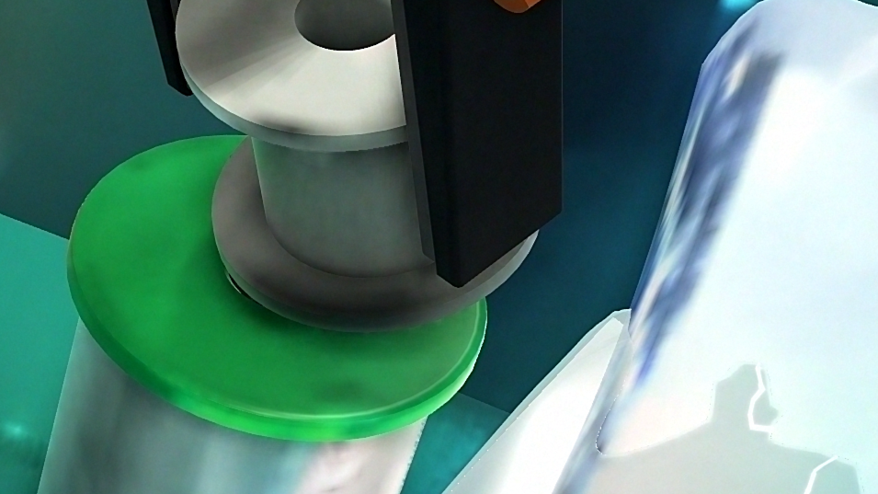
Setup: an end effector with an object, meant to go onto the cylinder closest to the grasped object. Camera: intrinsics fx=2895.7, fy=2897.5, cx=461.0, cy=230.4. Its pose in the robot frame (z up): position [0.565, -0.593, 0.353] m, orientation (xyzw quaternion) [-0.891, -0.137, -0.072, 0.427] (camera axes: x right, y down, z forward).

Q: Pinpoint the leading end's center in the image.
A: [378, 209]
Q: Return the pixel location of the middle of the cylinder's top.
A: [282, 270]
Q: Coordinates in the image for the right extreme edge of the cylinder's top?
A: [487, 330]
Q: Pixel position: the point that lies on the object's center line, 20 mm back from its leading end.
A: [365, 113]
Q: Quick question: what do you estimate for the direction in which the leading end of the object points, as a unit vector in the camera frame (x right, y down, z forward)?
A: [0.08, 0.69, 0.72]
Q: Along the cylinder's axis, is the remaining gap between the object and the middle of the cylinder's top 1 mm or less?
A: no
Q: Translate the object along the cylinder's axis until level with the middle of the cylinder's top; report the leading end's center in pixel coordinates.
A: [355, 283]
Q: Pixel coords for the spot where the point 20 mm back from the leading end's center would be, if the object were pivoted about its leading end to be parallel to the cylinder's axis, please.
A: [409, 107]
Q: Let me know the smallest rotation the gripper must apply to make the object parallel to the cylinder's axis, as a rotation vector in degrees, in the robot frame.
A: [-9, 17, 0]
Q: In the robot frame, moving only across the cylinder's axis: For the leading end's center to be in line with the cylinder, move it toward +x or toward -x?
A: -x
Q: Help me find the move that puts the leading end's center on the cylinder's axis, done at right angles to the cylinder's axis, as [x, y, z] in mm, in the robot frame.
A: [-11.3, -2.3, 0.0]
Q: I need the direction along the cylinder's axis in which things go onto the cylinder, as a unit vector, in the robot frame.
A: [0.00, 0.00, -1.00]
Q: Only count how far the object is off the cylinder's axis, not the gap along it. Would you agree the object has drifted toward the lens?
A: No
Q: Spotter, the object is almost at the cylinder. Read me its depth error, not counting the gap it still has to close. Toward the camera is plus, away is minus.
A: -1.8 mm
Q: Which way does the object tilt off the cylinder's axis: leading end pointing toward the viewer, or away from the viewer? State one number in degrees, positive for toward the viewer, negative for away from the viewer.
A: -9
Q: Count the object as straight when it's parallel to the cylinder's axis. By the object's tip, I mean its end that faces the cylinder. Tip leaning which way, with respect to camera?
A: Away from the camera.
